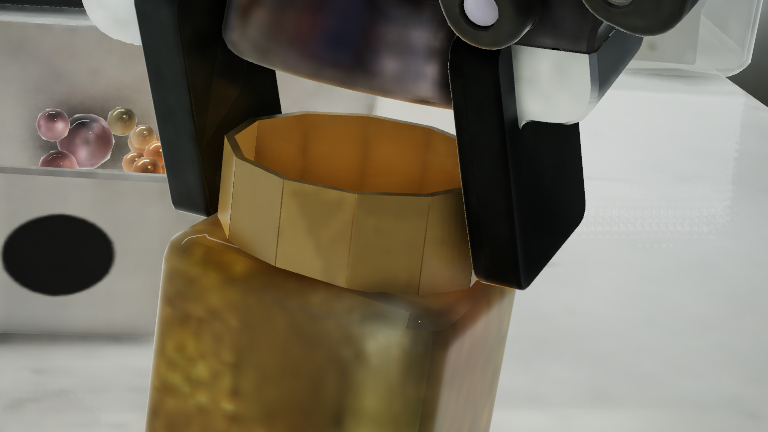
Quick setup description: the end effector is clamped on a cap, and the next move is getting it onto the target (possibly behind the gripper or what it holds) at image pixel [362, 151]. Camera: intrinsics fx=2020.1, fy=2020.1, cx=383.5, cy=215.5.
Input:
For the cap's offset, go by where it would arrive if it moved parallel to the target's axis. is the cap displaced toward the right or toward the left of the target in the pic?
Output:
toward the right

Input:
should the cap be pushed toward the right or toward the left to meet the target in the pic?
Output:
toward the left

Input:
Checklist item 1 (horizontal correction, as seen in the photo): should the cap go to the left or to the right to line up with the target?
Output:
Left

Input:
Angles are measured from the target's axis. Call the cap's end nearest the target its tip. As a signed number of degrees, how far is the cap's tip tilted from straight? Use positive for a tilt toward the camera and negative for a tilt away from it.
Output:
+9°

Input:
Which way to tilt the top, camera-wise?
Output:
Toward the camera.

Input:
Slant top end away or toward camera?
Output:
toward

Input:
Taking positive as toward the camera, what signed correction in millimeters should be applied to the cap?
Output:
+3 mm

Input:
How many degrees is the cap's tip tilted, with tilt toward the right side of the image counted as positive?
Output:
-5°
